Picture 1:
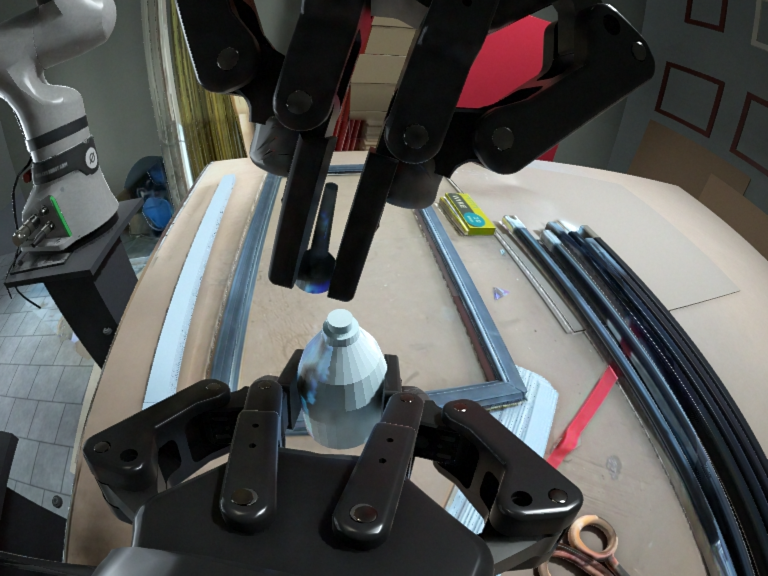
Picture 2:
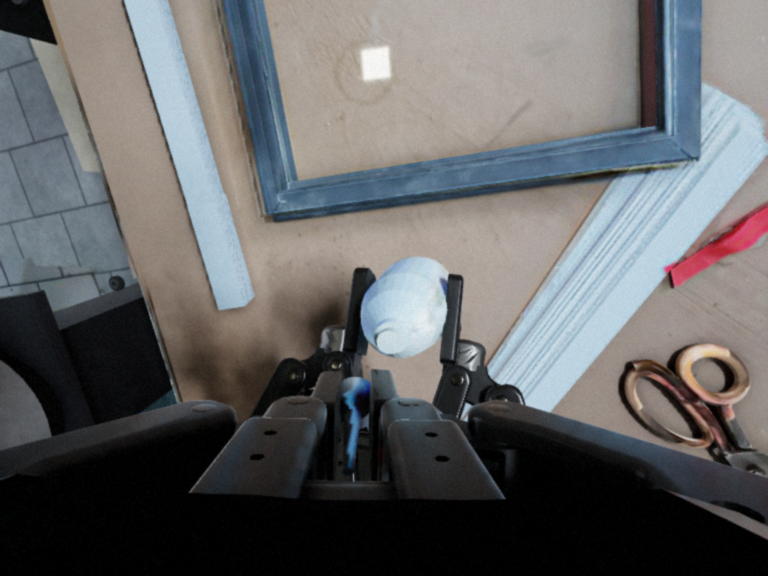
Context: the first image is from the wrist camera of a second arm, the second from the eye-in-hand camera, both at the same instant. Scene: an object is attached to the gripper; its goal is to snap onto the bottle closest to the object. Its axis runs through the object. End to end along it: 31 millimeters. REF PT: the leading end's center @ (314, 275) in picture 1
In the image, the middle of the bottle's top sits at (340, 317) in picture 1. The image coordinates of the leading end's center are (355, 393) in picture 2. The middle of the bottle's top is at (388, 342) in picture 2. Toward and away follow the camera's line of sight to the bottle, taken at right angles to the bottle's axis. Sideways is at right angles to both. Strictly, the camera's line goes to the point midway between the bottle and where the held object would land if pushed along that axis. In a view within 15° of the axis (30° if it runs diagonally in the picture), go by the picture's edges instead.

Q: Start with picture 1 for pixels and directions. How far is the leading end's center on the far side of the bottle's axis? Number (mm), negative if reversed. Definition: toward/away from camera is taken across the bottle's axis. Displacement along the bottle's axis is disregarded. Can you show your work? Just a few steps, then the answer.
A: Picture 1: leading end at (314, 275), bottle at (340, 317)
Picture 2: leading end at (355, 393), bottle at (388, 342)
Let g be the gap along the axis, d the offset away from picture 1's camera, and s the offset to the right in picture 1
s ≈ -7.1 mm
In picture 1 it looks 12.2 mm out along the axis: 0.69 g + 0.72 d + 0.03 s = 12.2
In picture 2 it looks 19.4 mm out along the axis: 0.43 g - 0.75 d - 0.51 s = 19.4
Solving: g = 25.0 mm, d = -6.7 mm
So: -6.7

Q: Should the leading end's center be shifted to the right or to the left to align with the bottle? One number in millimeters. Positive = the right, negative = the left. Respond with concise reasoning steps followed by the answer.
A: Leading end at (314, 275), bottle at (340, 317)
Gap along the axis ≈ 24.9 mm
Pushed straight on, it lands at (320, 333)
Its miss has a component of 20.7 px to the left
Scale that way ≈ 2.91 px/mm
Offset = 20.7 / 2.91 = 7.1 mm
So: +7.1

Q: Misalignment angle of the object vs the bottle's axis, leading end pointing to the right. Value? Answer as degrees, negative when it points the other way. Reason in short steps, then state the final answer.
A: Leading end at (314, 275)
30 mm back along its center line: (330, 189)
If it were straight, that would be at (308, 177)
The difference has a component of 22.1 px to the right
At about 4.33 px/mm, that's 22.1 / 4.33 = 5.1 mm
Its tail end leans asin(5.1 / 30) = 10° that way, so its leading end points to the left
So: -10

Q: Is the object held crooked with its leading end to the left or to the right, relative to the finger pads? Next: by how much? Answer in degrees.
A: Right, 3 degrees

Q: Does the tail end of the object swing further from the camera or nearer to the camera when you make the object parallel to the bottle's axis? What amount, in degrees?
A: Further, 10 degrees

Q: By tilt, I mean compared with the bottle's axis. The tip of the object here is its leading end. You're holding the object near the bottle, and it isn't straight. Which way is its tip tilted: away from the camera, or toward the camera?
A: away
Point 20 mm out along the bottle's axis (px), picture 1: (338, 273)
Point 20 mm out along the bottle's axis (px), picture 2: (376, 366)
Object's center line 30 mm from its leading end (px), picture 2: (347, 465)
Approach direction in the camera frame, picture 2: [0.21, -0.27, 0.94]
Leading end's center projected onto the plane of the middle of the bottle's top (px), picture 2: (373, 361)
